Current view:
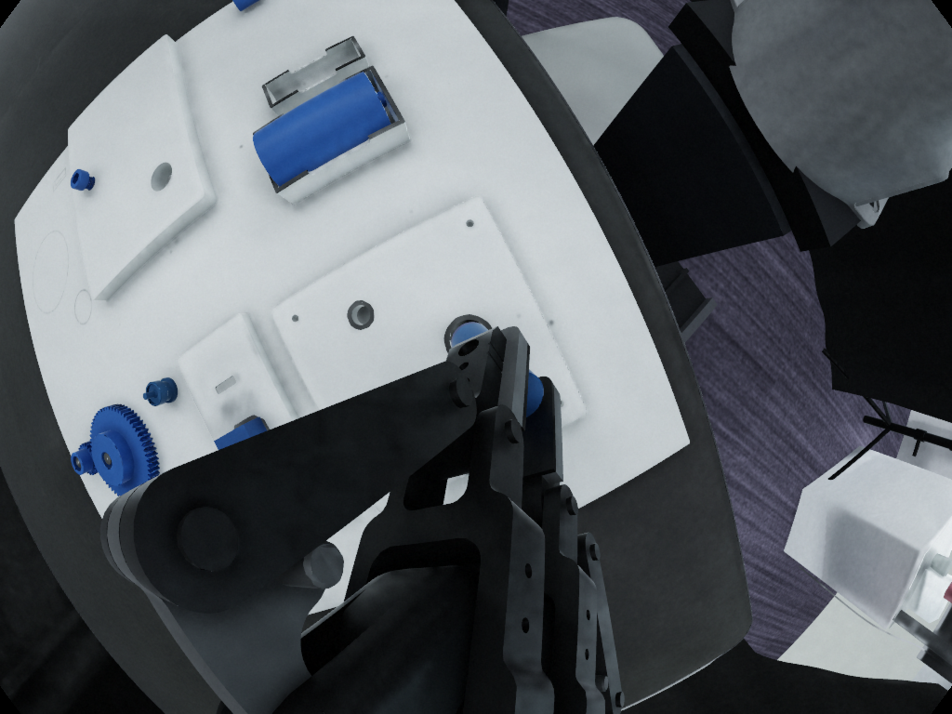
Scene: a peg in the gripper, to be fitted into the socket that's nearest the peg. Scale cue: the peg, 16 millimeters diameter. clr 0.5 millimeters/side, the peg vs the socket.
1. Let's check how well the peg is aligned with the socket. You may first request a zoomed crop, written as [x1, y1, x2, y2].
[430, 290, 530, 390]
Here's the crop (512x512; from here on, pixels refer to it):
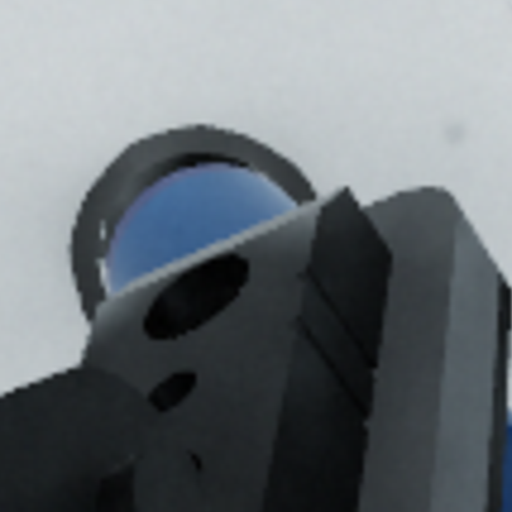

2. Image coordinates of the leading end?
(205, 261)

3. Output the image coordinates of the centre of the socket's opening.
(200, 254)

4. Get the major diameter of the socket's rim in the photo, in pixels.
203

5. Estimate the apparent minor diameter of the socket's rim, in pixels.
199

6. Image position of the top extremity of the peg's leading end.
(214, 161)

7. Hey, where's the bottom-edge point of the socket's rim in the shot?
(200, 356)

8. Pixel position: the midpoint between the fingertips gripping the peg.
(404, 483)

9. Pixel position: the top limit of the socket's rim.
(200, 152)

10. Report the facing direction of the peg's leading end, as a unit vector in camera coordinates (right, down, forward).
[-0.29, -0.36, 0.88]

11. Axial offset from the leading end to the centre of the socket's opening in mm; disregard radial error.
Hard to tell when looking along the axis: roughly 11 to 30 mm. A look from the side would settle it.

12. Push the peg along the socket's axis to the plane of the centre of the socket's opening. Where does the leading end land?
(202, 251)
